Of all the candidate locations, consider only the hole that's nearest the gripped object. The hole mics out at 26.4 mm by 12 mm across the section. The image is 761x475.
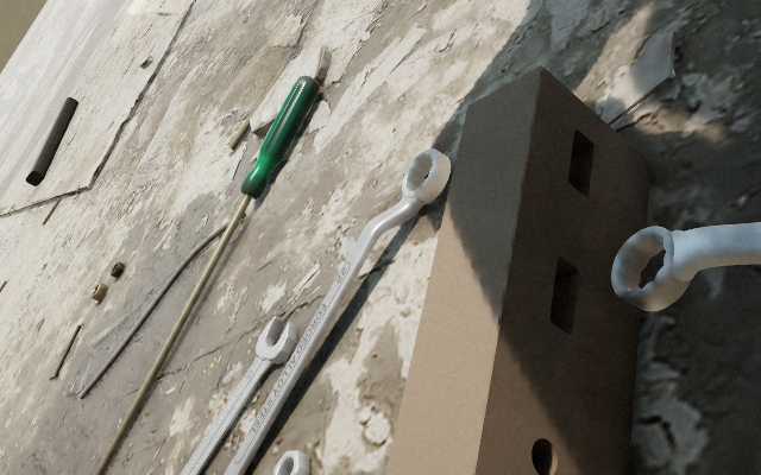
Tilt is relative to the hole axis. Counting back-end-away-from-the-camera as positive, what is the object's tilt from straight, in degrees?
-3 degrees
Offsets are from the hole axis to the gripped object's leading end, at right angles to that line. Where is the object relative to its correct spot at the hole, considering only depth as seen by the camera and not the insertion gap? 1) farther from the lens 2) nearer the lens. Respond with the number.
1
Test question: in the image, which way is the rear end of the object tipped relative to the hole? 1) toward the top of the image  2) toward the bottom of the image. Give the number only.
1
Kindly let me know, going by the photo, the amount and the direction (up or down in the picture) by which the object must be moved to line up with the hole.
Up, 1.2 mm
